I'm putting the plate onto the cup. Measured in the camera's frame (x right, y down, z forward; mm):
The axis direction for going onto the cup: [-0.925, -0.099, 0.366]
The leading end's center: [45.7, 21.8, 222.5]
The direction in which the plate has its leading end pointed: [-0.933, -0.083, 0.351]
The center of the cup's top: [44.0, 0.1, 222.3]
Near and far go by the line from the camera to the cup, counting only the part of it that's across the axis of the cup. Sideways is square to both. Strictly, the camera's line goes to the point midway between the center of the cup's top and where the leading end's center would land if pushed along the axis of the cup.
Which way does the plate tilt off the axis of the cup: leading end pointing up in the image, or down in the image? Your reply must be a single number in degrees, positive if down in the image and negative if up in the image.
1
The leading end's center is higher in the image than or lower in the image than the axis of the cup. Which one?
Lower
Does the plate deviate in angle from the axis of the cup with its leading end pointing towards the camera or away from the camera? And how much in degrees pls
Towards, 1°
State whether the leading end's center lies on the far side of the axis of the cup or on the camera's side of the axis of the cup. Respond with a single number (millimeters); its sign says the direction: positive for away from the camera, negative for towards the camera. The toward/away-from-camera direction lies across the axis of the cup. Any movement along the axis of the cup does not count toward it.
2.2
